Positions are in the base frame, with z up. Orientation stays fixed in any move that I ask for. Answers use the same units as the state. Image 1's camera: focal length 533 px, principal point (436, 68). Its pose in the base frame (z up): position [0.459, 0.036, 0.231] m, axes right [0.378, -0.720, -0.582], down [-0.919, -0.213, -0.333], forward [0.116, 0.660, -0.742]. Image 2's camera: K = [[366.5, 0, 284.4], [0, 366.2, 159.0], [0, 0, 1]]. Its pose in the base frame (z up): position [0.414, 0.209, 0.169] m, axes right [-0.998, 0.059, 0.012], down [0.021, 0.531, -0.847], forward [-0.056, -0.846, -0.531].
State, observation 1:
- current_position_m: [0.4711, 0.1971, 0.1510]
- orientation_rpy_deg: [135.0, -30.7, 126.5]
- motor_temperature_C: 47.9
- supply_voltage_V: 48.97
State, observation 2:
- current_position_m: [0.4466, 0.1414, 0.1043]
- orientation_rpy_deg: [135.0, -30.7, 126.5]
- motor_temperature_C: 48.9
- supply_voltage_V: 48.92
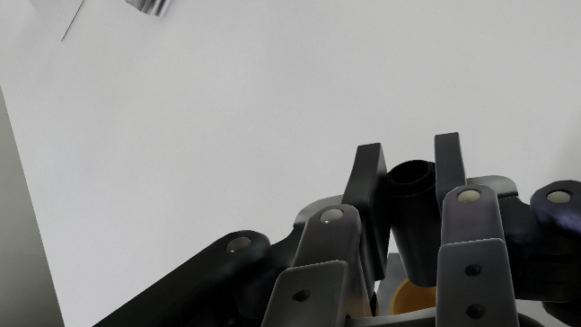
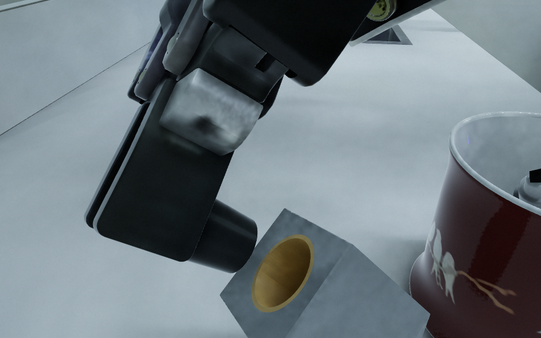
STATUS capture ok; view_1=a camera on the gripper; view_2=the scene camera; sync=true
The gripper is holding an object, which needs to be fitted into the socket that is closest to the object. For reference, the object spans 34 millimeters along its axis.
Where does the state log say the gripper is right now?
[0.4466, 0.1414, 0.1043]
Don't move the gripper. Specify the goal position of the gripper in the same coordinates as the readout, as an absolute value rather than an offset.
[0.4466, 0.1414, 0.1043]
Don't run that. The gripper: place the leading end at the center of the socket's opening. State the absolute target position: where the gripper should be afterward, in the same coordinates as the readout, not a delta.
[0.4346, 0.1444, 0.0962]
